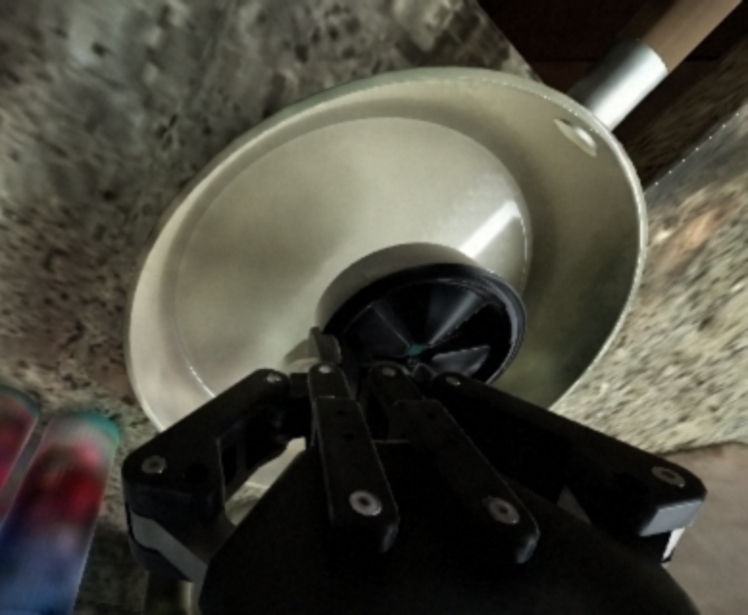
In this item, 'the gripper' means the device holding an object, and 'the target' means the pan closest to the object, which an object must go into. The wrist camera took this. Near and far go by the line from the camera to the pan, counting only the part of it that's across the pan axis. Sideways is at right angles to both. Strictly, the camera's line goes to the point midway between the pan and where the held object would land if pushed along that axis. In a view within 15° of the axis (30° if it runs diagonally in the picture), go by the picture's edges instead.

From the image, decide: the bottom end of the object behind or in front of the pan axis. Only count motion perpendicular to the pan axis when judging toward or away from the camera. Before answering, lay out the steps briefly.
Leading end at (399, 320), pan at (376, 360)
Gap along the axis ≈ 10.9 mm
Pushed straight in, it lands at (391, 308)
Its miss has a component of 39.5 px toward the viewer
Scale that way ≈ 1.33 px/mm
Offset = 39.5 / 1.33 = 29.7 mm
=> In front
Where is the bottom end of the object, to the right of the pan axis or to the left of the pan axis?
Right
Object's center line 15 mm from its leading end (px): (411, 337)
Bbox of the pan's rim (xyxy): [131, 79, 638, 493]
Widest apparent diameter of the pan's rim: 531 px
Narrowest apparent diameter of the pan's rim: 384 px
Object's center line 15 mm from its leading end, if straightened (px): (412, 338)
